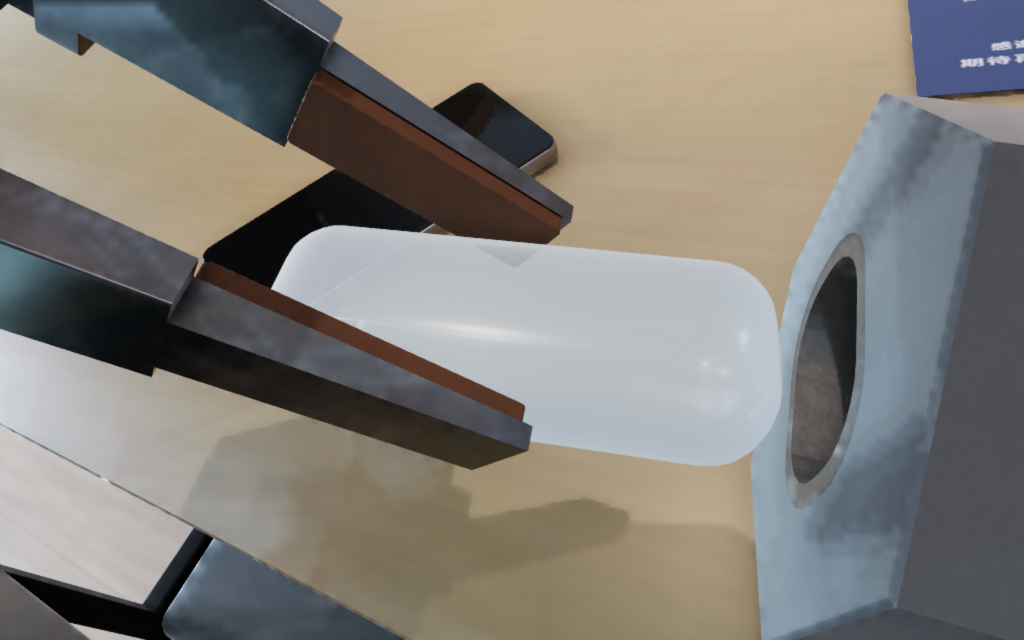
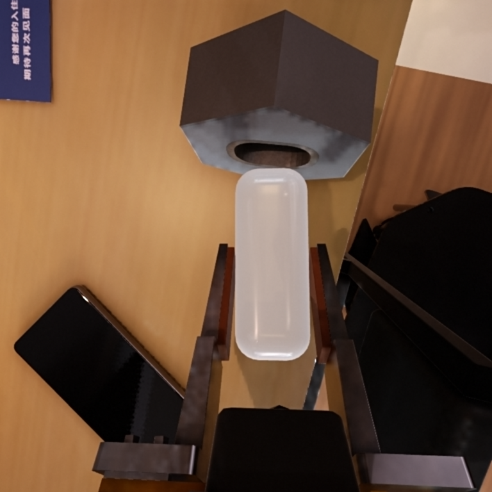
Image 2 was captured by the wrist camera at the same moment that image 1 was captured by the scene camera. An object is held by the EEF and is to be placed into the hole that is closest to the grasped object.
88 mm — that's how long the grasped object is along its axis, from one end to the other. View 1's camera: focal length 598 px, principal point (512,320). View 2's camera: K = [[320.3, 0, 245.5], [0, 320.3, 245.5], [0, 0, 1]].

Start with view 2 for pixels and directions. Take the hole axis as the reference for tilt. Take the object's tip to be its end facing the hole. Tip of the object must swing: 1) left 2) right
2

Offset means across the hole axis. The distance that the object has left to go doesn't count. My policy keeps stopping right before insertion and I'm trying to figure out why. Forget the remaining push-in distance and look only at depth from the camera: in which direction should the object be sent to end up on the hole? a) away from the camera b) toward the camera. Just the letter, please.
b
